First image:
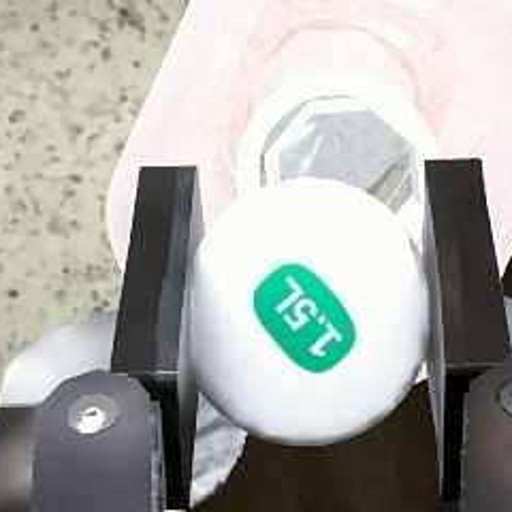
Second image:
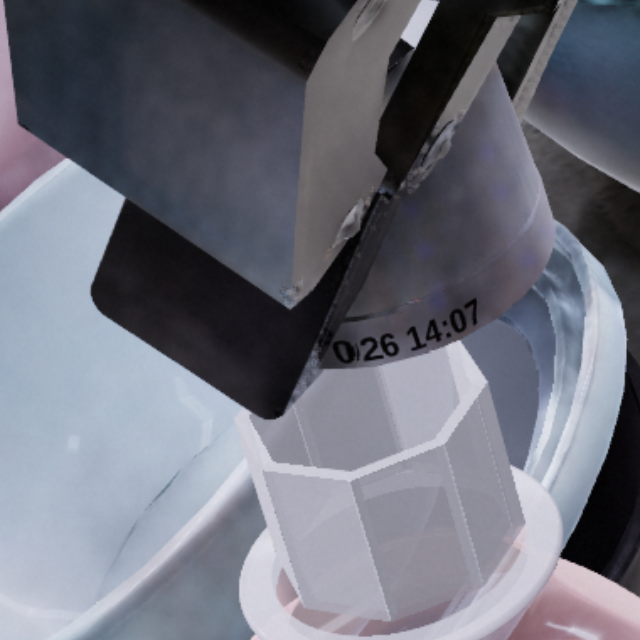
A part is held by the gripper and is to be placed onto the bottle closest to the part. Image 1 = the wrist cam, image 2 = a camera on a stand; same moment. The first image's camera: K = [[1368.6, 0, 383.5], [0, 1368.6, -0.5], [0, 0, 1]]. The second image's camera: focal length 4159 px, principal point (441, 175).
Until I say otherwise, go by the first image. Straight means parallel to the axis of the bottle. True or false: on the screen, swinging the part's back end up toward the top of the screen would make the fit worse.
True

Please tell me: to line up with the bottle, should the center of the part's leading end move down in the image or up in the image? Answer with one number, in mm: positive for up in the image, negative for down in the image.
+13

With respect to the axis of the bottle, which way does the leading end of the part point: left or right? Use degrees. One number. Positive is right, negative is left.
0

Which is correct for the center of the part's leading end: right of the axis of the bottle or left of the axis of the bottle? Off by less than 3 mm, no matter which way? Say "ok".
Left

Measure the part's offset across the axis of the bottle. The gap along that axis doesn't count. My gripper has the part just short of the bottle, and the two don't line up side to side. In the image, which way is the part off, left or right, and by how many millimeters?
Left, 5 mm

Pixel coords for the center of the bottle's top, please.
(347, 181)

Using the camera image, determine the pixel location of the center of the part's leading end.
(309, 296)

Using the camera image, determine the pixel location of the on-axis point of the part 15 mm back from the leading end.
(306, 313)

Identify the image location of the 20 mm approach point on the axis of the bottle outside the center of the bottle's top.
(350, 194)

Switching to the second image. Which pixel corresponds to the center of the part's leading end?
(393, 270)

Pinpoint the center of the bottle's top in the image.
(359, 400)

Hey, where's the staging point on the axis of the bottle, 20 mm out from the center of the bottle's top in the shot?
(312, 236)

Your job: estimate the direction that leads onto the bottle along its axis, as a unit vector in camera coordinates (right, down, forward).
[0.22, 0.82, 0.53]

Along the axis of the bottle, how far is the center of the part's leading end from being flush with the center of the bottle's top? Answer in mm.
22 mm

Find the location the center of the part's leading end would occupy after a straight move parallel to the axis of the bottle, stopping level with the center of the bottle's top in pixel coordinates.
(444, 455)

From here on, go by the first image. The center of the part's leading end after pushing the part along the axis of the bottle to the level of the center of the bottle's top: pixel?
(310, 271)

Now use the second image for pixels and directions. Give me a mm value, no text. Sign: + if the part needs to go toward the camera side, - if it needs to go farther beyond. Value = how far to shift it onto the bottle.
-13

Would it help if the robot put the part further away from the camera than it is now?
Yes
